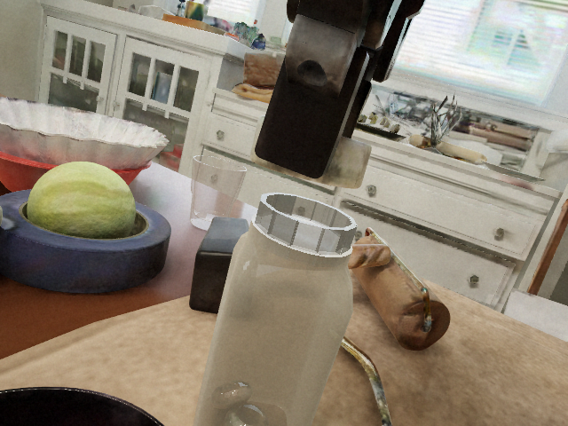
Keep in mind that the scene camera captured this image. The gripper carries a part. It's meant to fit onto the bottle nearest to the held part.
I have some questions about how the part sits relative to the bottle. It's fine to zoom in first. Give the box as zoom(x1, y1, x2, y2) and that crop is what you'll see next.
zoom(170, 80, 400, 310)
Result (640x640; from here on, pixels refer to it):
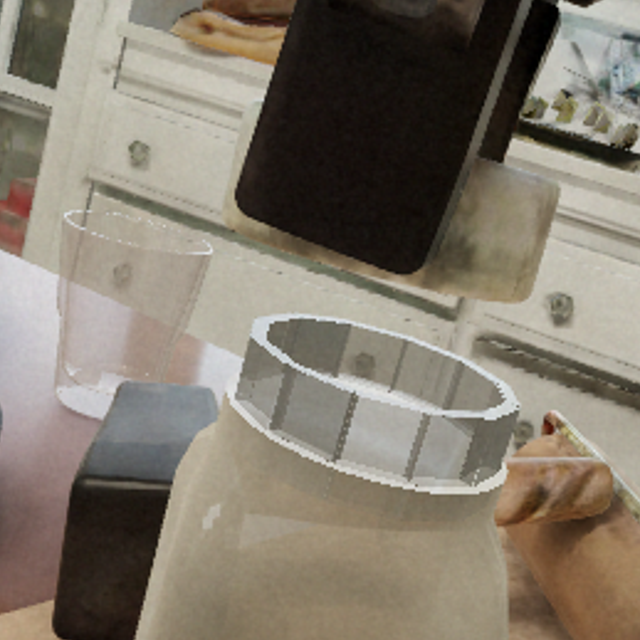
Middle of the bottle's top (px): [385, 361]
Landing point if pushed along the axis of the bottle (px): [349, 342]
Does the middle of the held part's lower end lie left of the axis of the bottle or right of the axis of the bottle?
Left
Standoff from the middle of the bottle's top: 11.0 mm
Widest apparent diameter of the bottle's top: 279 px
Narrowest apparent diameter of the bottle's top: 70 px
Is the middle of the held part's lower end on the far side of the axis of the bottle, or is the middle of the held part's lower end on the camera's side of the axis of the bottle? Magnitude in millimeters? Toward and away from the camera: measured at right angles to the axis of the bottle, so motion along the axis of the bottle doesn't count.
Far side, 4.3 mm
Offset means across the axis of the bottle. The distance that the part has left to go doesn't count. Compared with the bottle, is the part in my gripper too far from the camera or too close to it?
It's too far from the camera.
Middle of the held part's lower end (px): [372, 261]
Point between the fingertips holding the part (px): [361, 249]
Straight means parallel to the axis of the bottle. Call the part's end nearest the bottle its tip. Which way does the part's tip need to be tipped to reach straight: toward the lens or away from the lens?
Away from the lens, by 5°.
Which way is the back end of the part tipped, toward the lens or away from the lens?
Away from the lens
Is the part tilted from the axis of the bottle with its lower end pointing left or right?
Right
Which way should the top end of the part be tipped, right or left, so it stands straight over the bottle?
It should be tipped right.
